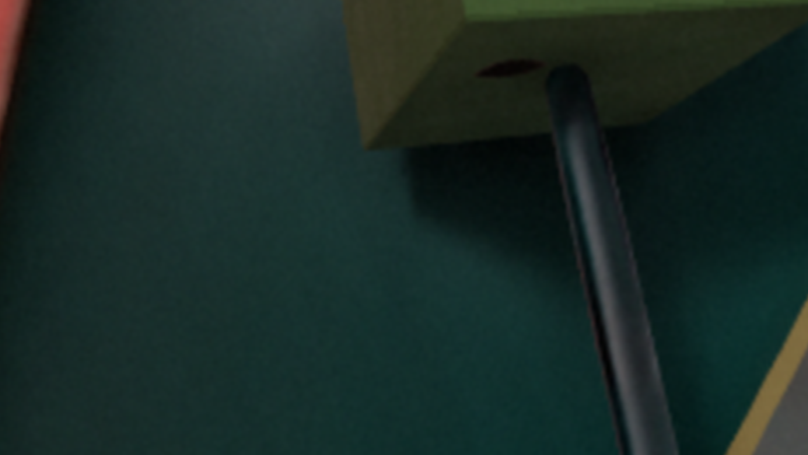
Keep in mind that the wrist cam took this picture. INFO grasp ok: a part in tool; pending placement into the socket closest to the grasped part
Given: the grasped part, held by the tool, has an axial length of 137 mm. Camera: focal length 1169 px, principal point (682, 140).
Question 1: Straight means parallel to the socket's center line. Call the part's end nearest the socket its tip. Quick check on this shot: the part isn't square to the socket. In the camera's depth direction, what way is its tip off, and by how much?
Away from the camera, 4°
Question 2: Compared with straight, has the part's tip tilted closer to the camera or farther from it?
Farther from the camera.
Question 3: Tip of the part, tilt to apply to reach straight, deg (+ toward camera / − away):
4°
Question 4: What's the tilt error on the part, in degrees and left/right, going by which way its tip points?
2° left
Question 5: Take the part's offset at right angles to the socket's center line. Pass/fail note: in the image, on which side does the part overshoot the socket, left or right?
Right
